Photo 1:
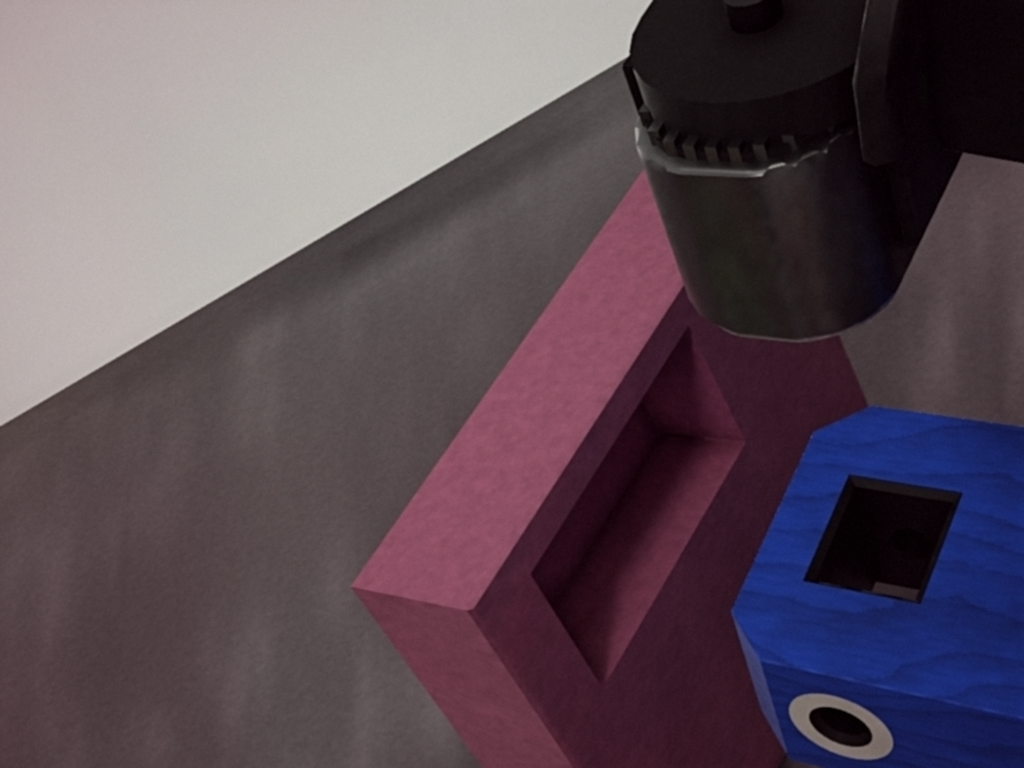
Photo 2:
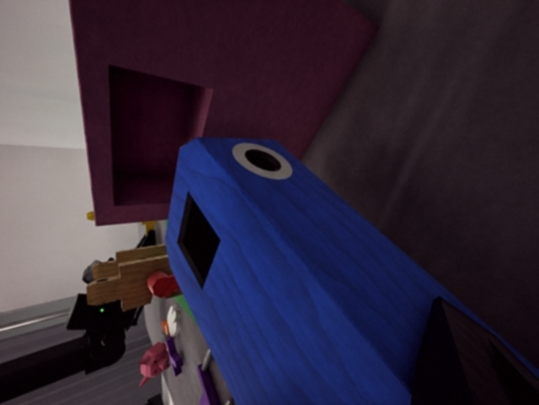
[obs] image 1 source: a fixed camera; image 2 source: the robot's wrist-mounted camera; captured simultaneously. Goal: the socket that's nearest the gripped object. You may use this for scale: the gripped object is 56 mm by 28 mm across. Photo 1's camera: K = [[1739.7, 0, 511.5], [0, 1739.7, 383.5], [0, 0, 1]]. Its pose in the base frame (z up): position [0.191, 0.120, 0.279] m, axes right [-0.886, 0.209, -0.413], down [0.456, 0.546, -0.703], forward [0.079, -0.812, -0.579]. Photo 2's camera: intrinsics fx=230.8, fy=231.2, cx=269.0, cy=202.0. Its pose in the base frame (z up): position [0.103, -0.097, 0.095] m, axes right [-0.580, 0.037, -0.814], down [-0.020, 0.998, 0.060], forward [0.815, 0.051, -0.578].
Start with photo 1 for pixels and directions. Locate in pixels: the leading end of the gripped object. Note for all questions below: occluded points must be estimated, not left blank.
x=787, y=569

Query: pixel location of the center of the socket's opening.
x=646, y=503

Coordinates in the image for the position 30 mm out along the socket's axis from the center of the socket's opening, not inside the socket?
x=794, y=524

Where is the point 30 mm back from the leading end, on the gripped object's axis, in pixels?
x=959, y=602

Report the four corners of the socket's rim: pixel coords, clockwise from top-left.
x=688, y=325, x=745, y=442, x=602, y=688, x=530, y=574

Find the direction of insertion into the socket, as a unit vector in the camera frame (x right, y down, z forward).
[-0.77, -0.07, 0.64]

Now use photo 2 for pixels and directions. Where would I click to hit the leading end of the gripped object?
x=208, y=194

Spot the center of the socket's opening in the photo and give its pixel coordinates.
x=158, y=153

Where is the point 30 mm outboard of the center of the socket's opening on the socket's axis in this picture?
x=174, y=210

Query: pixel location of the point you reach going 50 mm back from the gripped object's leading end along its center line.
x=293, y=311

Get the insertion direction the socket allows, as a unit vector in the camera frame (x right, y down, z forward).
[-0.43, -0.73, 0.53]

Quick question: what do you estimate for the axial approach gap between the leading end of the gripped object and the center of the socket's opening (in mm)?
23.6 mm

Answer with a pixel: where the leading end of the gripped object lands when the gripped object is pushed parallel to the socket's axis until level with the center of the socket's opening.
x=192, y=155

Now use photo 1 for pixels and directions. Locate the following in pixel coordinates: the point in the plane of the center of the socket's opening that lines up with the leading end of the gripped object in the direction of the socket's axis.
x=673, y=551

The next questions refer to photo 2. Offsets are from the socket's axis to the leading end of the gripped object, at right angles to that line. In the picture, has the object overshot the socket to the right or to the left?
It has overshot to the right.

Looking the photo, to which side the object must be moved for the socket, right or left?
Left

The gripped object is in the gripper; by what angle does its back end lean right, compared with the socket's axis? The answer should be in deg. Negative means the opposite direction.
10

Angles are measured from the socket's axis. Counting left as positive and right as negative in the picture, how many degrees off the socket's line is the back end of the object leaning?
-10°

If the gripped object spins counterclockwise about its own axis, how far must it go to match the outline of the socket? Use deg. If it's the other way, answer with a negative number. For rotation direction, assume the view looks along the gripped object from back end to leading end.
1

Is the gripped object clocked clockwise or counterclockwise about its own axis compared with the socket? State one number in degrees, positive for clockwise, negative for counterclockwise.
1

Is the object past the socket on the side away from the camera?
Yes

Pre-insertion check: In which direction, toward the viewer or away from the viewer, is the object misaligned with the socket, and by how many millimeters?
Away from the viewer, 5.0 mm

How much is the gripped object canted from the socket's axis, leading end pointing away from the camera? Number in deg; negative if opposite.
1

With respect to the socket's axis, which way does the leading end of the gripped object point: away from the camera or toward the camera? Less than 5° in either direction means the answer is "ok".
ok
